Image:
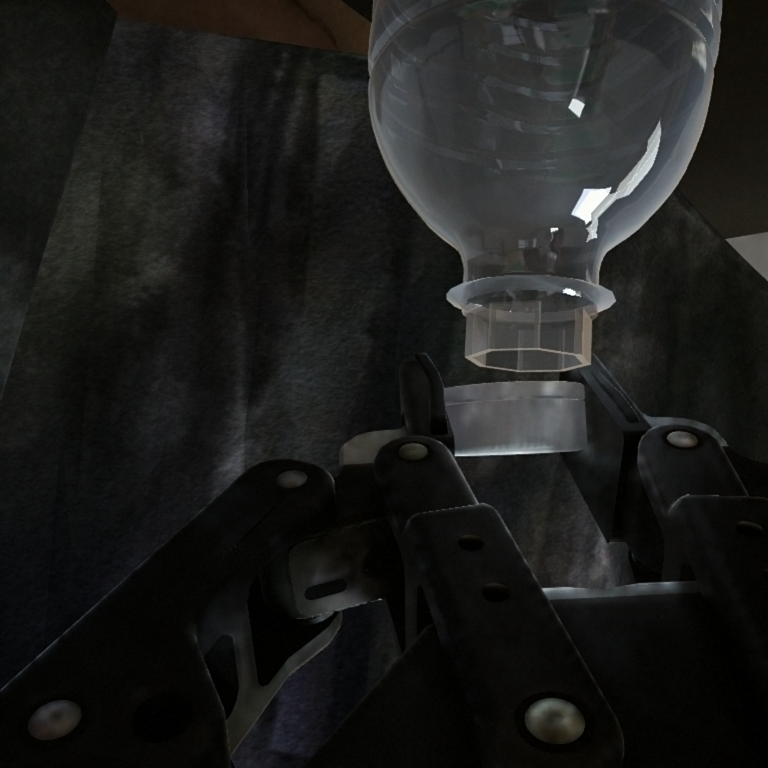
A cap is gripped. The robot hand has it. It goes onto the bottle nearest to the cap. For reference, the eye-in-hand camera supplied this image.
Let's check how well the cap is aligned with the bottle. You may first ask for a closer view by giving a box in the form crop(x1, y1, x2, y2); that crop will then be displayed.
crop(340, 250, 650, 560)
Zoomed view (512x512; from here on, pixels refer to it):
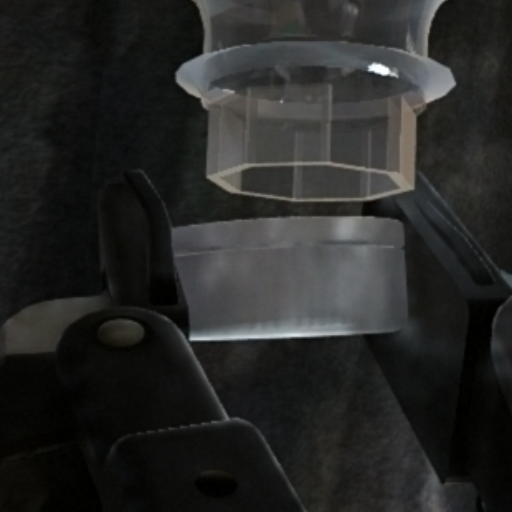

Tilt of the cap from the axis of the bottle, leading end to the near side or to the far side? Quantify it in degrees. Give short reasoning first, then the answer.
Leading end at (275, 229)
10 mm back along its center line: (280, 316)
If it were straight, that would be at (272, 316)
The difference has a component of 0.7 px to the far side
At about 0.92 px/mm, that's 0.7 / 0.92 = 0.8 mm
Its rear end leans asin(0.8 / 10) = 5° that way, so its leading end points to the near side
=> near side, 5°

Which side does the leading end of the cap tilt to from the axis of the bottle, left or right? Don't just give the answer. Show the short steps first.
Leading end at (275, 229)
10 mm back along its center line: (280, 316)
If it were straight, that would be at (272, 316)
The difference has a component of 7.9 px right
At about 8.87 px/mm, that's 7.9 / 8.87 = 0.9 mm
Its rear end leans asin(0.9 / 10) = 5° that way, so its leading end points left
=> left
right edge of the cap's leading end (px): (402, 223)
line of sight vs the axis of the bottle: 79°
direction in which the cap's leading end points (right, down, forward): [-0.04, -0.99, 0.10]
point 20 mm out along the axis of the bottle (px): (304, 360)
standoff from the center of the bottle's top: 4.9 mm
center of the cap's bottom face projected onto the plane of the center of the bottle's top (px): (277, 187)
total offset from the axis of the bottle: 4.9 mm
